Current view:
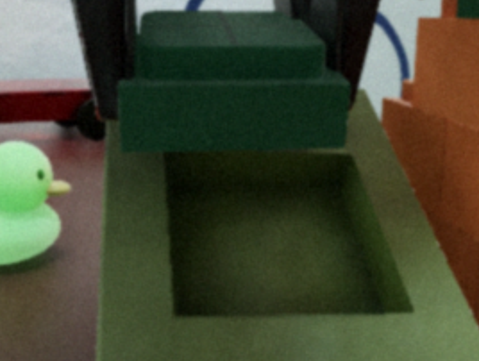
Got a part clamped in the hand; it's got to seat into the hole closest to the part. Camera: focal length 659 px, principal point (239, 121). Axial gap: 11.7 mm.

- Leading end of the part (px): (224, 112)
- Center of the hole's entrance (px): (277, 222)
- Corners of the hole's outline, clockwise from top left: (163, 147), (351, 154), (415, 313), (174, 317)
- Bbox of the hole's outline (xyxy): [163, 147, 415, 317]
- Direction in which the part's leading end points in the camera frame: [-0.03, 0.94, 0.34]
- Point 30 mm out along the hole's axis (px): (320, 63)
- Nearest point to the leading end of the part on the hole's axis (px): (292, 167)
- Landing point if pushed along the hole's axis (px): (214, 167)

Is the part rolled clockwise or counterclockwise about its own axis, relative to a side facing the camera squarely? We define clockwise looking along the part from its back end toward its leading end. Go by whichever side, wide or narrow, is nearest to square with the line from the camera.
Counterclockwise

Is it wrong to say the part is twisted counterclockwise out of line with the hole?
Yes

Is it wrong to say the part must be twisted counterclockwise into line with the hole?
No

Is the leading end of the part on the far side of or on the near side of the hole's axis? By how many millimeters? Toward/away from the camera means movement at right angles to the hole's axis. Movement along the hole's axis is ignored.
Far side, 10 mm

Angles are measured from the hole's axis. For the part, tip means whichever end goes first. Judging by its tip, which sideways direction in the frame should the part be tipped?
Left

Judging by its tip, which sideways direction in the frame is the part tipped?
Right

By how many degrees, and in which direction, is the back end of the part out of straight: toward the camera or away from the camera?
16°, away from the camera
